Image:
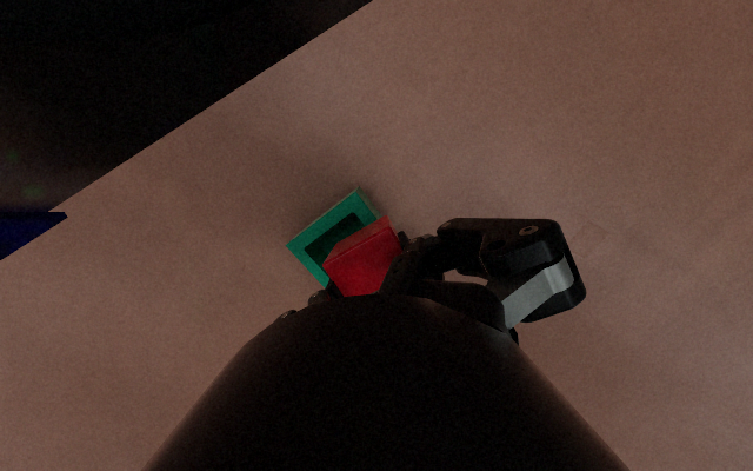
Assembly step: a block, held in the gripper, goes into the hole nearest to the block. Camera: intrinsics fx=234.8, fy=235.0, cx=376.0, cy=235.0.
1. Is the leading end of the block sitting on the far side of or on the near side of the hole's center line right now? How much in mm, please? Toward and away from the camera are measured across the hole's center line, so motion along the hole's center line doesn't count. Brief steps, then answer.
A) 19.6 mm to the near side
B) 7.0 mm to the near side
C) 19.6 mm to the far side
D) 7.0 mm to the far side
Leading end at (375, 253), hole at (348, 254)
Gap along the axis ≈ 4.4 mm
Pushed straight in, it lands at (375, 251)
Its miss has a component of 7.6 px to the near side
Scale that way ≈ 1.09 px/mm
Offset = 7.6 / 1.09 = 7.0 mm
Answer: B
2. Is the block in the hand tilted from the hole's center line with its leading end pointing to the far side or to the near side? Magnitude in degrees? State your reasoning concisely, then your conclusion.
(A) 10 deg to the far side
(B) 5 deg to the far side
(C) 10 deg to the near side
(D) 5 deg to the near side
If it were straight, the block would be seen about 23° from end-on
It's seen about 18° from end-on
Its rear end leans 23 - 18 = 5° to the near side, so its leading end points to the far side
Answer: B
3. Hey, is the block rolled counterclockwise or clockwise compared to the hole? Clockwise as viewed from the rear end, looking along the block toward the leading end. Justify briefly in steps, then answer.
Across its leading end, its midline runs from (350, 267) to (401, 239)
Matched to the hole, that would run from (352, 270) to (399, 236)
So it's rolled about 6° clockwise
Answer: Clockwise
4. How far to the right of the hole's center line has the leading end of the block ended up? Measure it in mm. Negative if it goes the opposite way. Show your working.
Leading end at (375, 253), hole at (348, 254)
Gap along the axis ≈ 4.4 mm
Pushed straight in, it lands at (375, 251)
Its miss has a component of 26.8 px right
Scale that way ≈ 1.19 px/mm
Offset = 26.8 / 1.19 = 22.5 mm
Answer: 22.5
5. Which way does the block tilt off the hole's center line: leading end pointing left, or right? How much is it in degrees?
1 deg right
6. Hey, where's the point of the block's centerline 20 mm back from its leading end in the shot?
(375, 262)
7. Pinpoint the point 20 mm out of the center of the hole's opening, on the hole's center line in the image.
(344, 265)
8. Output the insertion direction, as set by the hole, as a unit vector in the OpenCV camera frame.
[0.01, -0.32, 0.95]
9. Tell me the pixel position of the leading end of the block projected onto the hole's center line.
(347, 256)
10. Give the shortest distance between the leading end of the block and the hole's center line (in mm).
23.6
